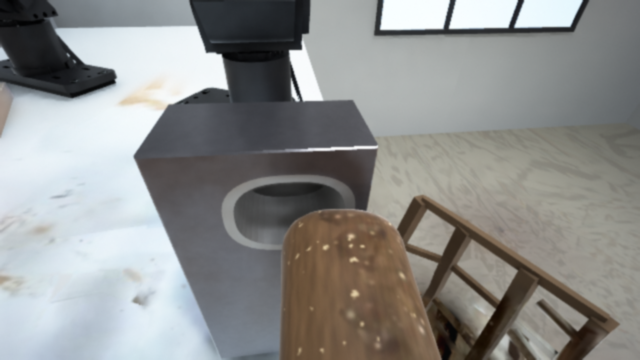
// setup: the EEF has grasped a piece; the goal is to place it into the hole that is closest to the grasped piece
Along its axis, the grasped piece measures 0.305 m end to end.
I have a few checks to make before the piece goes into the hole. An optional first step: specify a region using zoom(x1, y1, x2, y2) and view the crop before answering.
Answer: zoom(190, 30, 520, 360)
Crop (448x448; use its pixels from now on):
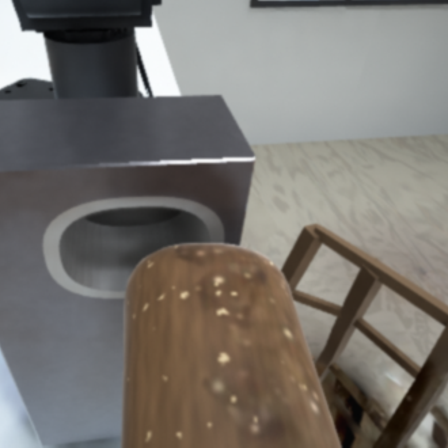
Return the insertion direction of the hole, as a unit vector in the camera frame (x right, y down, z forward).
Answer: [-0.13, -0.61, 0.78]
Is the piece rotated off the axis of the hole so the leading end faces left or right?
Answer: right
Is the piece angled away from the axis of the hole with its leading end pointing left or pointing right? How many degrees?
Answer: right, 5 deg
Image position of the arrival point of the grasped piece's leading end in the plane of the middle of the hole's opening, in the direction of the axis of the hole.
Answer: (196, 253)
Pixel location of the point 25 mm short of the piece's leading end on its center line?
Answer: (217, 388)
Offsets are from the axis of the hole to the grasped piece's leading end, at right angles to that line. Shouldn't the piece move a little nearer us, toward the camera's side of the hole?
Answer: Yes
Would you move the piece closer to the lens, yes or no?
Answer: Yes
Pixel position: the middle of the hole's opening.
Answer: (136, 252)
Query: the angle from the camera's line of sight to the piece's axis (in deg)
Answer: 43 deg
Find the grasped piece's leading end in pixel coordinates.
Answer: (202, 275)
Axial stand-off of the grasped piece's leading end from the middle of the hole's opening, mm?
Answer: 6.5 mm
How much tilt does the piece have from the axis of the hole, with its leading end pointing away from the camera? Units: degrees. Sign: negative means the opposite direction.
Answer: 6
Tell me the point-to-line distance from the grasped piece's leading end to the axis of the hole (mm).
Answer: 13.2 mm
